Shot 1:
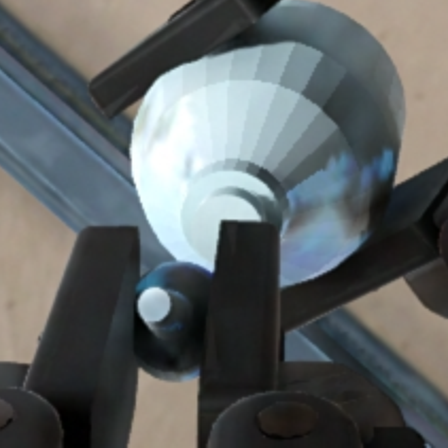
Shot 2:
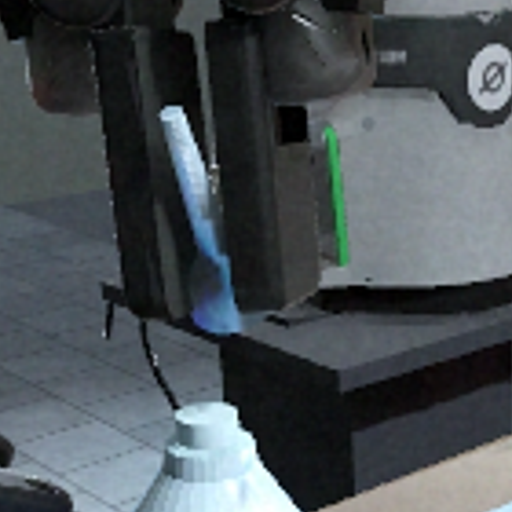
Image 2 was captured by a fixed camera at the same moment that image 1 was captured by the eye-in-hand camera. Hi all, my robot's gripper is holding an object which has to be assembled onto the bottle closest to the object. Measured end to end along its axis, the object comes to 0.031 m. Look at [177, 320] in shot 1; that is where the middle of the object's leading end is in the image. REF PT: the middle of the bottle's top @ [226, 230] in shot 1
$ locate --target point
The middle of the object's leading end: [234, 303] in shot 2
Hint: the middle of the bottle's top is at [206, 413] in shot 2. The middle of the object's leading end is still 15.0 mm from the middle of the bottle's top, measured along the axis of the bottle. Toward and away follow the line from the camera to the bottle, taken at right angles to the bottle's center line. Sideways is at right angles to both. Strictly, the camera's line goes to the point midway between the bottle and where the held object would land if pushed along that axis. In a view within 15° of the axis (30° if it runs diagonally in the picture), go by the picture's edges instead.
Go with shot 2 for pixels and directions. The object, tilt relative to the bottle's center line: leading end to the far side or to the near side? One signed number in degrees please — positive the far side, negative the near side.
+22
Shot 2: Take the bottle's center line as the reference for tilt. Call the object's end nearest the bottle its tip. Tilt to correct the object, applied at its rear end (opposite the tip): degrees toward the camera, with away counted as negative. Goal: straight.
-22°
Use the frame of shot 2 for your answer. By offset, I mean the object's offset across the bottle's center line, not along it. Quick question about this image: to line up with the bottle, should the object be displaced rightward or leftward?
It should be displaced leftward.
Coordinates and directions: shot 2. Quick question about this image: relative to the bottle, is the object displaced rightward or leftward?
It's displaced rightward.
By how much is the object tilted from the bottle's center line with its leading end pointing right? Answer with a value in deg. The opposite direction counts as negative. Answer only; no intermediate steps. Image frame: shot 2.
+11
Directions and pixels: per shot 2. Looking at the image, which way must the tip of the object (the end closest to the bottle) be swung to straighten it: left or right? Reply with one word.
left
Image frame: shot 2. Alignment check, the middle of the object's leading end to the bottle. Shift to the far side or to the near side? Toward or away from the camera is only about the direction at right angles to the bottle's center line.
Near side
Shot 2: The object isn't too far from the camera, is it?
Yes, it is.
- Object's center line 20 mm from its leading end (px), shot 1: [161, 307]
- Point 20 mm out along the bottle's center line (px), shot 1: [203, 286]
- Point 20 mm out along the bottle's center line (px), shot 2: [195, 279]
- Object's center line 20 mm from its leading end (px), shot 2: [197, 188]
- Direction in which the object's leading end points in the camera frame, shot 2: [0.14, 0.67, 0.73]
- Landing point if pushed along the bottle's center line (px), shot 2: [242, 401]
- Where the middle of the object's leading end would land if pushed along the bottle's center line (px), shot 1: [197, 275]
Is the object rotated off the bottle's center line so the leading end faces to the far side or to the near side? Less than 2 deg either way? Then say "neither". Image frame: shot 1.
Far side
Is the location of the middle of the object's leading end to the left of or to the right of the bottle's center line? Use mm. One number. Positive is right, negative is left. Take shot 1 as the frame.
-1.1
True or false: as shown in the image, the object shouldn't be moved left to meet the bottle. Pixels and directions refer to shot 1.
True
